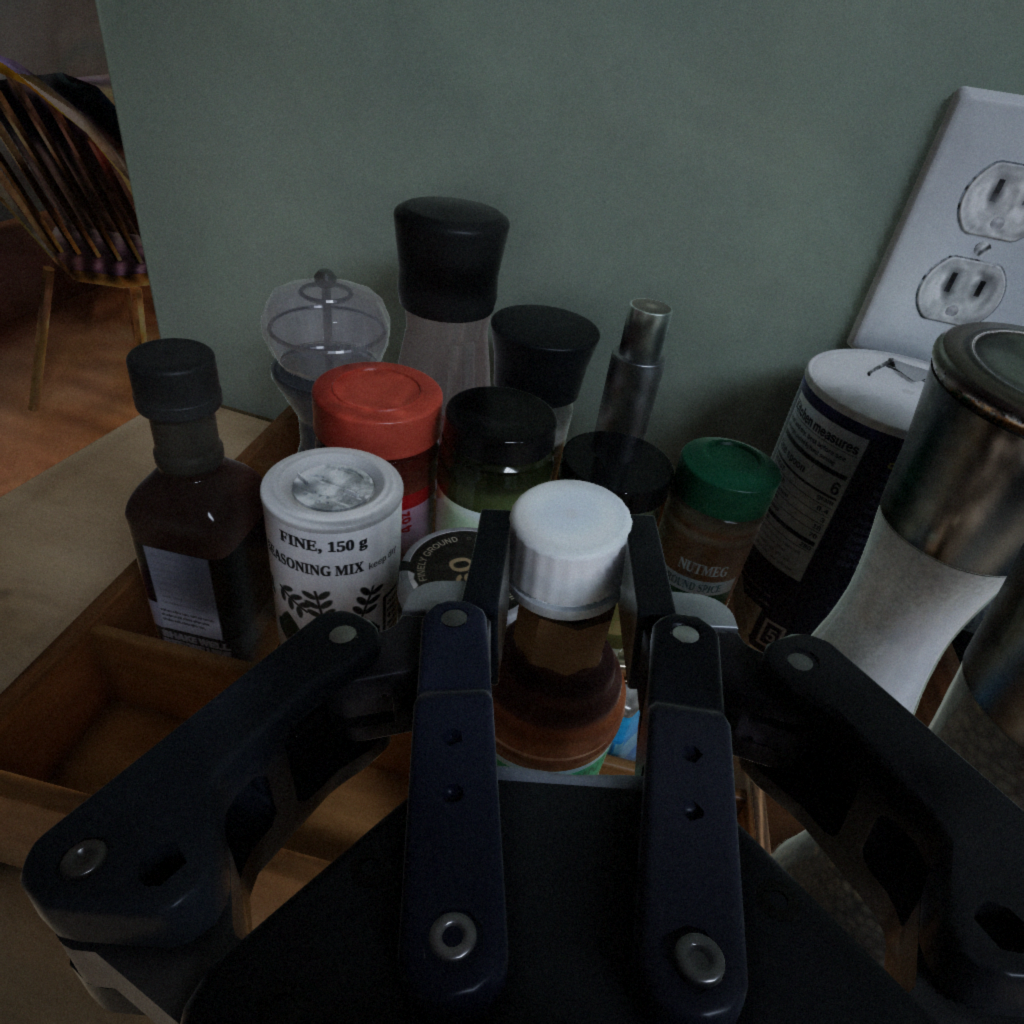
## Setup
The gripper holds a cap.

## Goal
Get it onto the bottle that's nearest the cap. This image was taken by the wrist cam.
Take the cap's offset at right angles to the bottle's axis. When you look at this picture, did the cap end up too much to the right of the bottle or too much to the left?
left

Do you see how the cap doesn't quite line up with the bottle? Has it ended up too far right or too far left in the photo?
It's ended up too far left.

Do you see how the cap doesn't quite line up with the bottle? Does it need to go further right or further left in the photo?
It needs to go further right.

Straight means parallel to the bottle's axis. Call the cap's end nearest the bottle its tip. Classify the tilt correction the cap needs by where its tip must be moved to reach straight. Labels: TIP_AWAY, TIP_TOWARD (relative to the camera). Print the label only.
TIP_TOWARD

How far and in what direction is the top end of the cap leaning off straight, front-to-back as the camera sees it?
4.3° toward the camera

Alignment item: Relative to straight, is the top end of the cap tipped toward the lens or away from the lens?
The top end is tipped 4.3° toward the lens.

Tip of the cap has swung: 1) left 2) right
2

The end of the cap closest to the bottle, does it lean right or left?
It leans right.
